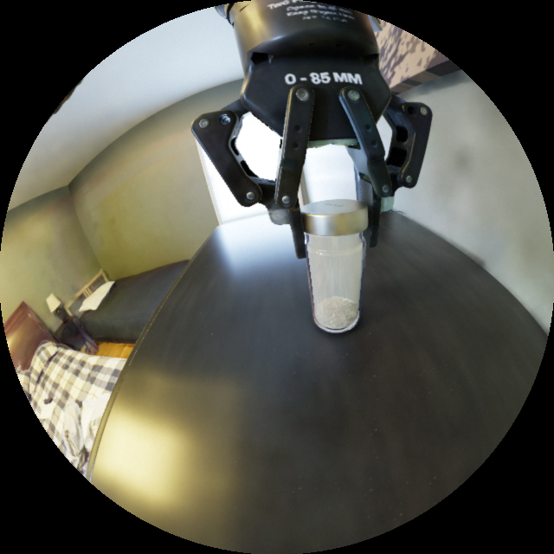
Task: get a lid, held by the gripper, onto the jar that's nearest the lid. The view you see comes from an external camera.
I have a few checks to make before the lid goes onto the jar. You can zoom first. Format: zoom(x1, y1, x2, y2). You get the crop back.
zoom(270, 160, 410, 300)
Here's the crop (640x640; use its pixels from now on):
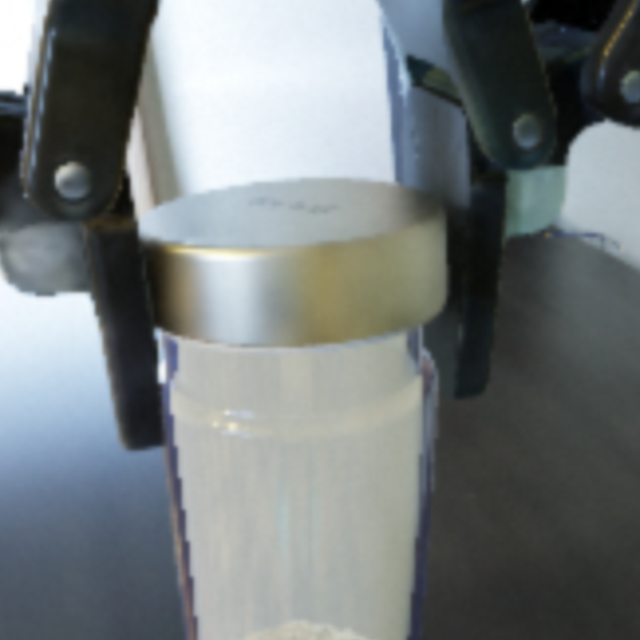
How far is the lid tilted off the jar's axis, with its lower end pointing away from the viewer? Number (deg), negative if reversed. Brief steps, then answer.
If it were straight, the lid would be seen about 71° from end-on
It's seen about 72° from end-on
Its upper end leans 72 - 71 = 1° away from the viewer, so its lower end points toward the viewer
Answer: -1
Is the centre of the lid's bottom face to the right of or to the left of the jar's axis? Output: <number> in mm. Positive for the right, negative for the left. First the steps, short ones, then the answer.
Lower end at [295, 297], jar at [293, 358]
Gap along the axis ≈ 10.1 mm
Pushed straight on, it lands at [300, 360]
Its miss has a component of 6.5 px to the right
Scale that way ≈ 6.51 px/mm
Offset = 6.5 / 6.51 = 1.0 mm
Answer: +1.0
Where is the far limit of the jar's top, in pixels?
[290, 310]
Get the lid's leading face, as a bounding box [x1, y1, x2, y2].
[146, 255, 447, 354]
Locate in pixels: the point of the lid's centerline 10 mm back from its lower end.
[289, 231]
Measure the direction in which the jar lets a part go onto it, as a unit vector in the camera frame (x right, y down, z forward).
[0.19, 0.82, 0.53]
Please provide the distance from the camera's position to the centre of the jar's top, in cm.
13.5 cm
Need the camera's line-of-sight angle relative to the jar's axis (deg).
67 deg
